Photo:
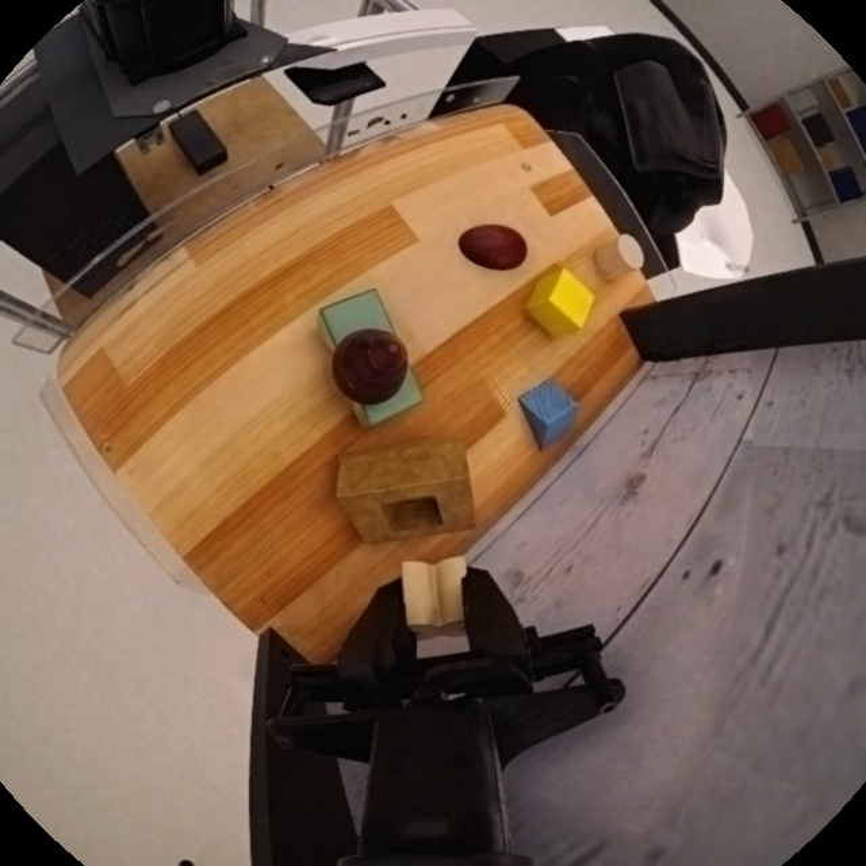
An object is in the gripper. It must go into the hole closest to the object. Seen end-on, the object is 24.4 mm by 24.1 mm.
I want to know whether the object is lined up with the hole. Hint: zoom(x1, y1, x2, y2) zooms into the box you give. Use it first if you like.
zoom(310, 390, 580, 660)
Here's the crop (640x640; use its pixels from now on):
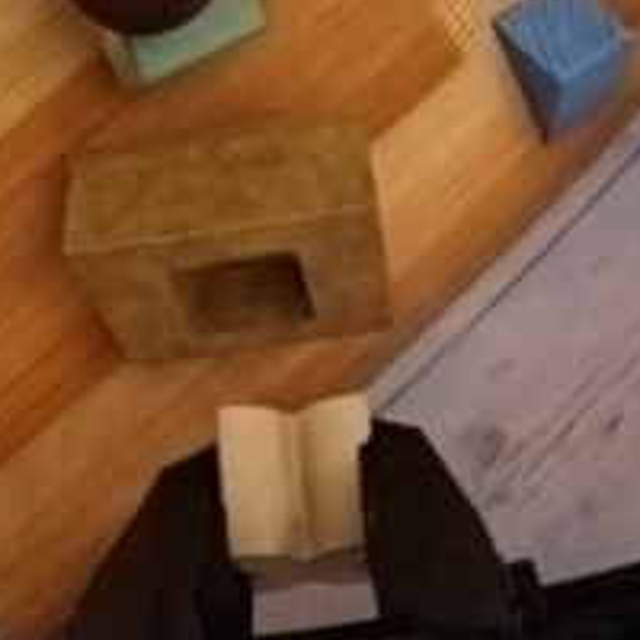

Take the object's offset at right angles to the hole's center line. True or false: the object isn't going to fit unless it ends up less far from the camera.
False

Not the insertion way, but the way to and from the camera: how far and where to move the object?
4 mm farther from the camera

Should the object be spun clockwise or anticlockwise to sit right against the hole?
anticlockwise

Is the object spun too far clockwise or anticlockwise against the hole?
clockwise

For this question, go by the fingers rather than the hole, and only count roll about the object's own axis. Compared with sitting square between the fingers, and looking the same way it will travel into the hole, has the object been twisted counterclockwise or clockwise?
clockwise

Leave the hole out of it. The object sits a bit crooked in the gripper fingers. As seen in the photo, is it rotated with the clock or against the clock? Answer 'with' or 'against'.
with

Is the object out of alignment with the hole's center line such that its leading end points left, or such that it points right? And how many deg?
1 deg left
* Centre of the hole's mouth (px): (243, 296)
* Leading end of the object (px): (292, 430)
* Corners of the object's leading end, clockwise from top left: (214, 406), (366, 391), (361, 450), (227, 463)
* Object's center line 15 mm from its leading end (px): (301, 511)
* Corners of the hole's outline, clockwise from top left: (163, 270), (296, 249), (316, 319), (195, 336)
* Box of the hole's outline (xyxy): [163, 249, 316, 336]

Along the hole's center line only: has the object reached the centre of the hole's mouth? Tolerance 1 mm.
No
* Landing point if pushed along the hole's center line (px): (279, 282)
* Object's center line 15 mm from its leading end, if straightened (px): (300, 511)
